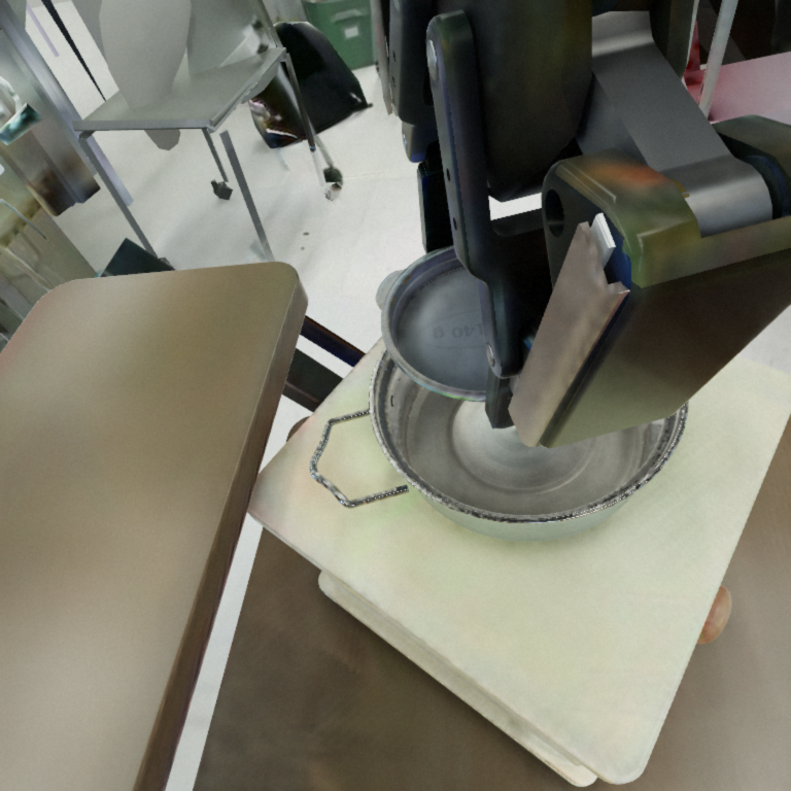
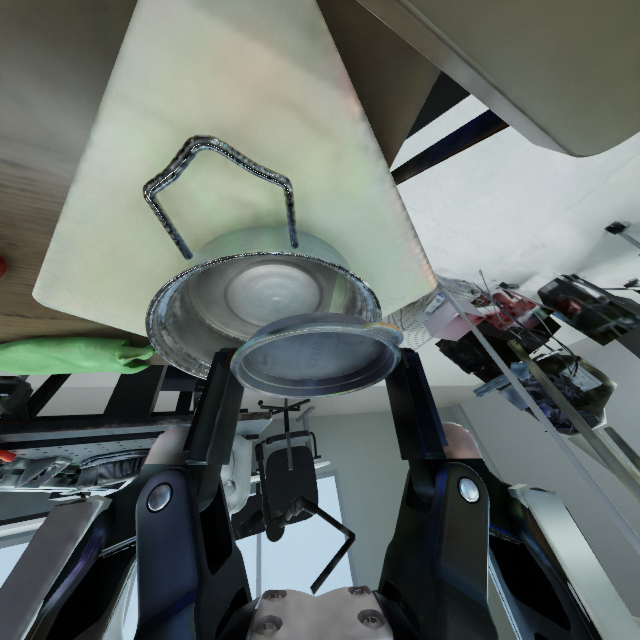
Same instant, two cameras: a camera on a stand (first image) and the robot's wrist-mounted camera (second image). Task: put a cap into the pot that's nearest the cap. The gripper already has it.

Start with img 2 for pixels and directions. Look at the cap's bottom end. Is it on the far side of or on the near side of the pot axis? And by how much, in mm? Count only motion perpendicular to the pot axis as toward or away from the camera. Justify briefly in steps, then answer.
Img 2: leading end at (316, 354), pot at (278, 344)
Img 1: leading end at (484, 327), pot at (518, 379)
Let g be the gap along the axis, d the offset away from img 2's camera, and s the offset to the right in img 2
s ≈ 16.5 mm
In img 2 it looks 5.2 mm out along the axis: 0.85 g + 0.53 d - 0.05 s = 5.2
In img 1 it looks -10.6 mm across the axis (right is positive): 0.94 d - 0.34 s = -10.6
Solving: g = 10.4 mm, d = -5.3 mm
Final answer: 5.3 mm to the near side
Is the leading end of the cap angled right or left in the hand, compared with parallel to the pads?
Left
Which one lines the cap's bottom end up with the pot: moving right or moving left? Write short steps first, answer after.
Leading end at (316, 354), pot at (278, 344)
Gap along the axis ≈ 10.5 mm
Pushed straight in, it lands at (312, 334)
Its miss has a component of 35.5 px right
Scale that way ≈ 2.15 px/mm
Offset = 35.5 / 2.15 = 16.5 mm
Final answer: Left
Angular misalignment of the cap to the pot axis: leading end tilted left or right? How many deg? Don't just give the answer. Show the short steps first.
Leading end at (316, 354)
10 mm back along its center line: (317, 376)
If it were straight, that would be at (319, 376)
The difference has a component of 2.0 px left
At about 2.47 px/mm, that's 2.0 / 2.47 = 0.8 mm
Its back end leans asin(0.8 / 10) = 5° that way, so its leading end points right
Final answer: 5 deg right
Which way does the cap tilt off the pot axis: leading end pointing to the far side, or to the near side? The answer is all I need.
Near side
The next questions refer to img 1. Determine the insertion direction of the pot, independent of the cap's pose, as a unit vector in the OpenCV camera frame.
[0.19, 0.60, 0.78]
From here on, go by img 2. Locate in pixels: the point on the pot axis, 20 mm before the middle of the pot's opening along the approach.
(280, 385)
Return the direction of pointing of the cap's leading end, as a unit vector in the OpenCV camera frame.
[-0.08, -0.80, 0.60]
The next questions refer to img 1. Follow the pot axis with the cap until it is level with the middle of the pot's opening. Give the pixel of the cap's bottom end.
(486, 348)
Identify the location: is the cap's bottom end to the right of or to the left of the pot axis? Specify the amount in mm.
10.0 mm left
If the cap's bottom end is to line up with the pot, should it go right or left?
Right
